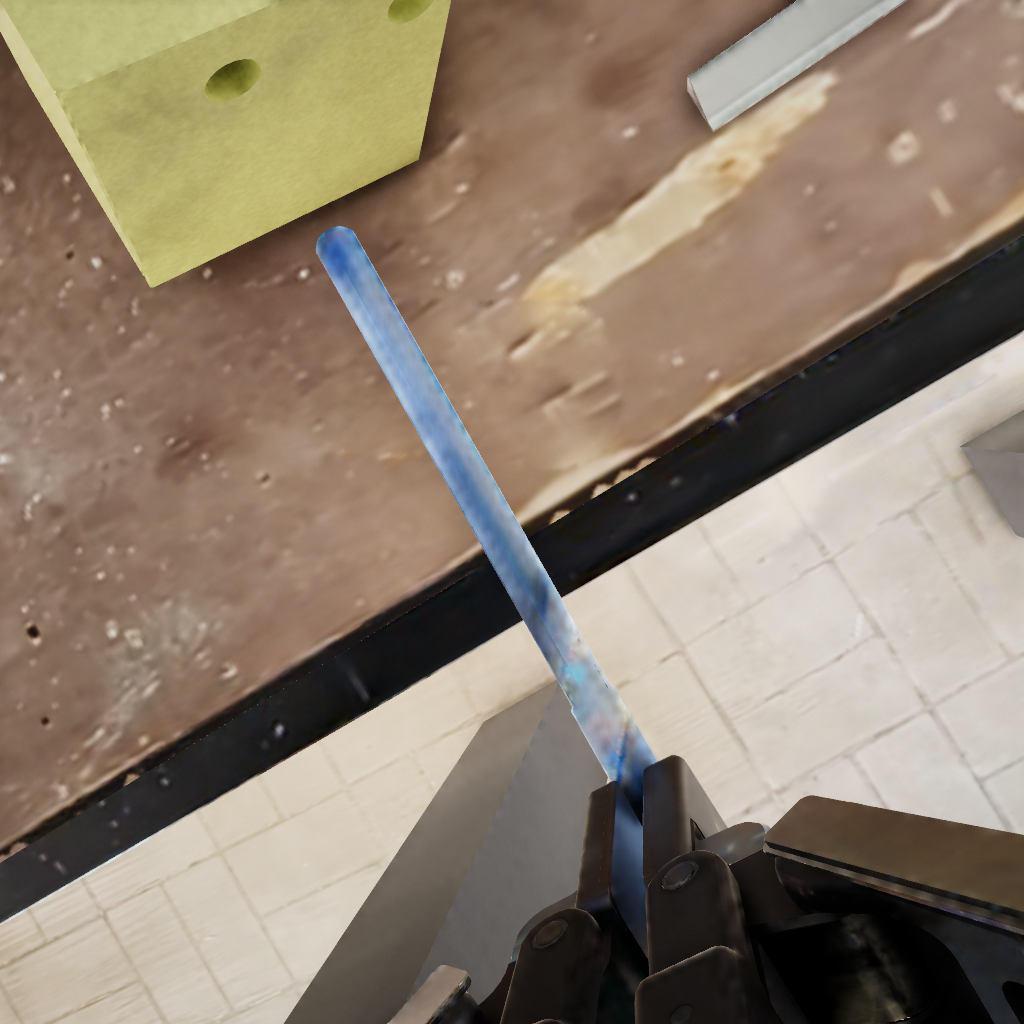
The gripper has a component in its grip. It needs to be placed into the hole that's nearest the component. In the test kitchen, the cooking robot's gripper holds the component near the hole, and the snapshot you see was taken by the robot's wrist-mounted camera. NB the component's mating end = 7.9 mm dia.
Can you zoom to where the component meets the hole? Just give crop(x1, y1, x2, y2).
crop(60, 0, 510, 450)
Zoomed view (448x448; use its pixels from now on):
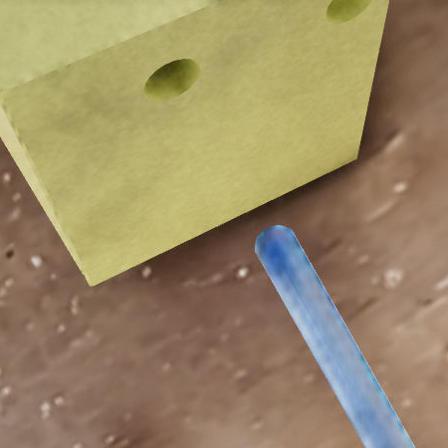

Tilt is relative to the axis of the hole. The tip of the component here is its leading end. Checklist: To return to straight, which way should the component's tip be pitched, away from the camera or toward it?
The tip should be pitched 3° toward the camera.

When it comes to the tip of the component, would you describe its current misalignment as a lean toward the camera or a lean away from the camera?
Away

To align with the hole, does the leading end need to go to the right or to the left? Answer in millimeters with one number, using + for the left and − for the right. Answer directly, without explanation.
0.8

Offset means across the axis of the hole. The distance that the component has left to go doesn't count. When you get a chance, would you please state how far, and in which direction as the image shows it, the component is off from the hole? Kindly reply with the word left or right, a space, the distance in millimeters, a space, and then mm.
right 0.8 mm

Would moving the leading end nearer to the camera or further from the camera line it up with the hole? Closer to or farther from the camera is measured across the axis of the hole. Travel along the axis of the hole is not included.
Nearer

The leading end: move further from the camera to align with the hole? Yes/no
No

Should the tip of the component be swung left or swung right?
It should be swung left.
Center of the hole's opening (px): [172, 80]
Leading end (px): [270, 234]
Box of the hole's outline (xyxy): [143, 58, 200, 101]
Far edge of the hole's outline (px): [180, 94]
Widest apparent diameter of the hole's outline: 62 px
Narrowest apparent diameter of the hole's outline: 33 px
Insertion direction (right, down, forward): [-0.52, -0.86, 0.01]
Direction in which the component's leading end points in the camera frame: [-0.49, -0.87, 0.06]
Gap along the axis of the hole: 32.2 mm
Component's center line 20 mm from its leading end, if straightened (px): [325, 325]
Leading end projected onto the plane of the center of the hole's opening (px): [181, 87]
